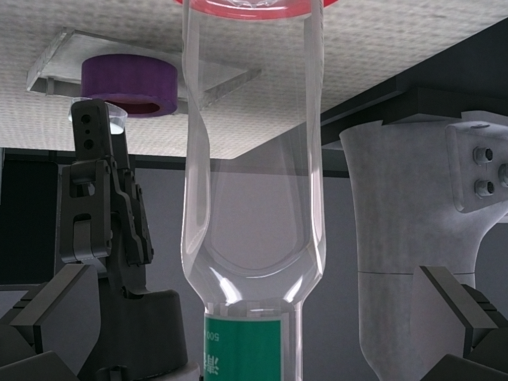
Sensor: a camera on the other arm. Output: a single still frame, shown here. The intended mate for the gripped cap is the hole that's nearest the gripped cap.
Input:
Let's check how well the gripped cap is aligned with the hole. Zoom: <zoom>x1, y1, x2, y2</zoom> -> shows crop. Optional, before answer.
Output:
<zoom>0, 0, 250, 250</zoom>
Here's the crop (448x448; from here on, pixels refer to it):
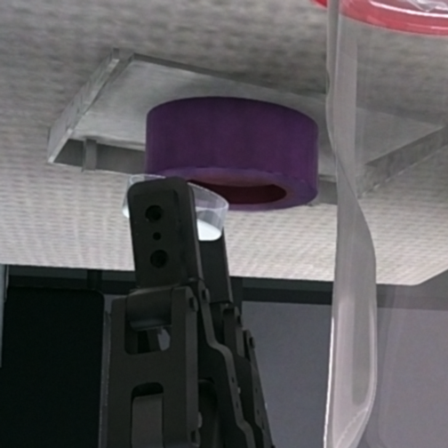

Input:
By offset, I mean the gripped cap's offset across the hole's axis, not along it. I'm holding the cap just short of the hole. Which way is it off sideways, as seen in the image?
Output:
Left.

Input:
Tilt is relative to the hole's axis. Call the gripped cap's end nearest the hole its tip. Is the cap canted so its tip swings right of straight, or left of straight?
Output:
Right

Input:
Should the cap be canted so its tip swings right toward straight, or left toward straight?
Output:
Left

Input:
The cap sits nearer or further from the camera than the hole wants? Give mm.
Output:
Nearer, 19 mm.

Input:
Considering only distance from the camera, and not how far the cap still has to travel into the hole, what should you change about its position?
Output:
Move it farther from the camera
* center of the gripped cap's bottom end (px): [179, 192]
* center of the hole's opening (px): [232, 191]
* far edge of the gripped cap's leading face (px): [180, 204]
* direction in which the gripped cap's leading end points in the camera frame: [0.19, -0.97, 0.15]
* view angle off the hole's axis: 76°
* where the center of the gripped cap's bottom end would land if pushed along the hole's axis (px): [179, 175]
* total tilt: 12°
